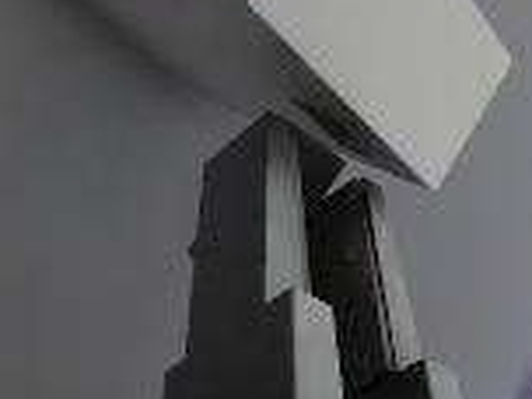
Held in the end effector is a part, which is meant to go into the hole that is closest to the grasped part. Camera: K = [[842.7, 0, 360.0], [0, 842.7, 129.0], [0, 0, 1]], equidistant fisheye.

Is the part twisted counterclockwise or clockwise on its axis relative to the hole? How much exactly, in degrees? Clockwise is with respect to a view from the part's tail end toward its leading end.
Counterclockwise, 9 degrees
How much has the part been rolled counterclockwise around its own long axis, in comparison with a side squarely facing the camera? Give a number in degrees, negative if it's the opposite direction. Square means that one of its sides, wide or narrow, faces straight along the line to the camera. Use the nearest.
-33
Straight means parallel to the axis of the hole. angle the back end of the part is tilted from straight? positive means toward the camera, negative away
-9°
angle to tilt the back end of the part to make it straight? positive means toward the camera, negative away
+9°
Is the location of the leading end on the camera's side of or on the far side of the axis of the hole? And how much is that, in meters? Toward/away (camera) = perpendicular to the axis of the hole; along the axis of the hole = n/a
Unclear from this view: somewhere between 0.0050 m to the camera's side and 0.0080 m to the far side. I'd look again from closer, or from another side.
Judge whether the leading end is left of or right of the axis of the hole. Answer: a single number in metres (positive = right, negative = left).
-0.0018
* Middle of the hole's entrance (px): (335, 129)
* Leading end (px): (316, 140)
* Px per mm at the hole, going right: 5.7
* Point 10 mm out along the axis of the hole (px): (304, 177)
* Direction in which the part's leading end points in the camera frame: [0.56, -0.83, 0.06]
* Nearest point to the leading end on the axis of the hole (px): (323, 147)
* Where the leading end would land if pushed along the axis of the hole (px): (327, 122)
